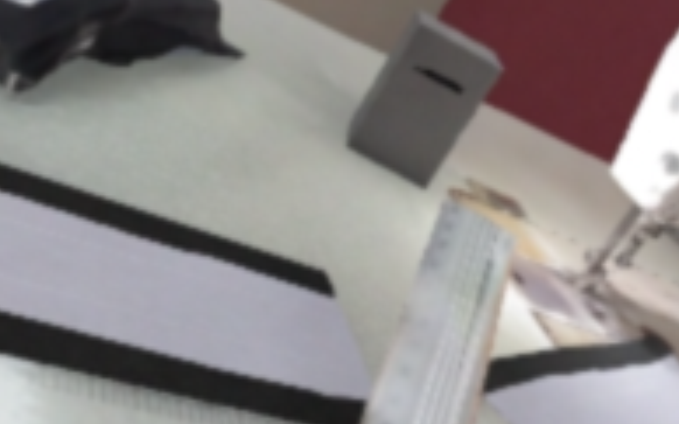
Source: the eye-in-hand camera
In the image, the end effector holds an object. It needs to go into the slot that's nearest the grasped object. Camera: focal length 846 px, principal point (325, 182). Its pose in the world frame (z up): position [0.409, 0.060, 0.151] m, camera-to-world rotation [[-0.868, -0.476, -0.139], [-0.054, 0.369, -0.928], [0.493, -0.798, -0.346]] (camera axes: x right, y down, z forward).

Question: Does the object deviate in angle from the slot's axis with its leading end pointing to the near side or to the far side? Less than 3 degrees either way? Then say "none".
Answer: near side
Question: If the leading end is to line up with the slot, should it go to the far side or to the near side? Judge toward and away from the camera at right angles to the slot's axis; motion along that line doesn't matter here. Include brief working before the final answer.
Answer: Leading end at (482, 217), slot at (439, 78)
Gap along the axis ≈ 203.3 mm
Pushed straight in, it lands at (440, 72)
Its miss has a component of 5.6 px to the near side
Scale that way ≈ 1.69 px/mm
Offset = 5.6 / 1.69 = 3.3 mm
Answer: far side
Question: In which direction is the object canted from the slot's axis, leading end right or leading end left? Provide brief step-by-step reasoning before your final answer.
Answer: Leading end at (482, 217)
50 mm back along its center line: (452, 313)
If it were straight, that would be at (502, 286)
The difference has a component of 55.4 px left
At about 3.38 px/mm, that's 55.4 / 3.38 = 16.4 mm
Its tail end leans asin(16.4 / 50) = 19° that way, so its leading end points right
Answer: right
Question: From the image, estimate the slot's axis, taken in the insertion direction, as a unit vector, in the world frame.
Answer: [0.00, -1.00, 0.00]
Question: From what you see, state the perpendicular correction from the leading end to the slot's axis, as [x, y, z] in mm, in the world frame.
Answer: [-1.5, 0.0, -3.2]
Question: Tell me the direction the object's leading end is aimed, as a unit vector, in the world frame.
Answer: [-0.12, -0.94, 0.33]
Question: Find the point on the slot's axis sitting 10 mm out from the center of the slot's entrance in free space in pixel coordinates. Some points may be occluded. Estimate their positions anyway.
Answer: (440, 83)
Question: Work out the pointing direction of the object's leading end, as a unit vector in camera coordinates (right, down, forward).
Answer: [0.32, -0.55, 0.77]
